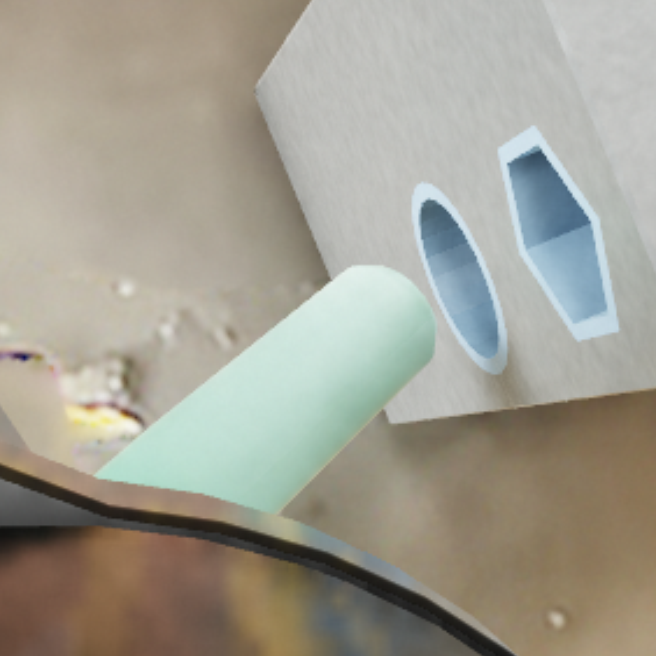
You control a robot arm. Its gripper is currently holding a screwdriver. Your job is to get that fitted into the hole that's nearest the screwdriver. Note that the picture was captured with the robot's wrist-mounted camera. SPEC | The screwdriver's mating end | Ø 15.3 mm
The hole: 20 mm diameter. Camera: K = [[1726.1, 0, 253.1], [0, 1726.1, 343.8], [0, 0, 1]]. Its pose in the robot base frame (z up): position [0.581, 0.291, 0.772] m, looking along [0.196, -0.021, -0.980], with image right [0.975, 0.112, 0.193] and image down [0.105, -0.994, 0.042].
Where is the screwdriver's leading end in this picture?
[407, 298]
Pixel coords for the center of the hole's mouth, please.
[458, 279]
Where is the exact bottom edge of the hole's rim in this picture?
[490, 359]
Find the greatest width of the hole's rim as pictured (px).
172
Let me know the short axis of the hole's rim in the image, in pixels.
49
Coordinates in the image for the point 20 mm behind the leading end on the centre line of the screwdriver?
[285, 406]
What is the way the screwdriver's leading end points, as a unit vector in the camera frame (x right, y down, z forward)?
[0.70, -0.59, 0.40]
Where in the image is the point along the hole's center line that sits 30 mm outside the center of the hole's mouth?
[223, 375]
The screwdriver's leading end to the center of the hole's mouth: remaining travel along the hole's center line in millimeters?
8.0 mm
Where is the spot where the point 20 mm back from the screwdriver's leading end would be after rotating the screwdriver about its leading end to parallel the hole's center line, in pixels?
[245, 364]
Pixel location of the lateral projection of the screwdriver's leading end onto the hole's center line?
[396, 304]
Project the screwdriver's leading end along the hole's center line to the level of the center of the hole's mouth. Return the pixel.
[470, 272]
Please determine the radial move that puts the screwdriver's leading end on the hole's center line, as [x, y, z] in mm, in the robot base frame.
[0.4, -0.7, -5.7]
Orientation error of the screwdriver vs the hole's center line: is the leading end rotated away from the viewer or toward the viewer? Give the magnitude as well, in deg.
14.9° away
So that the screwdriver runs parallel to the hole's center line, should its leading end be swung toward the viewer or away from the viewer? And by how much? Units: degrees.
14.9° toward
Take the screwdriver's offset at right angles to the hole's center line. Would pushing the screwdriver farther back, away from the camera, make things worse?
No
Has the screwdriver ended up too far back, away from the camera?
No
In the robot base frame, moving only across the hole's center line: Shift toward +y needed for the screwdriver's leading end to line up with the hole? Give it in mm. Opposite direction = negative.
-0.7
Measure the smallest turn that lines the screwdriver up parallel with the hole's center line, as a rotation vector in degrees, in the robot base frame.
[8, -14, -15]
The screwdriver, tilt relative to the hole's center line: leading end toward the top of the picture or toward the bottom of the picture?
Up
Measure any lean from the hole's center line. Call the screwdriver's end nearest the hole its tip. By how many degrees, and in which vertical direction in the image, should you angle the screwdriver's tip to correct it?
16.8° down
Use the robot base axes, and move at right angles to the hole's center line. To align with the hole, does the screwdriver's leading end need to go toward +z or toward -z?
-z
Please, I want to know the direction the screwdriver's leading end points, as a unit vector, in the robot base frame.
[0.70, 0.66, -0.28]
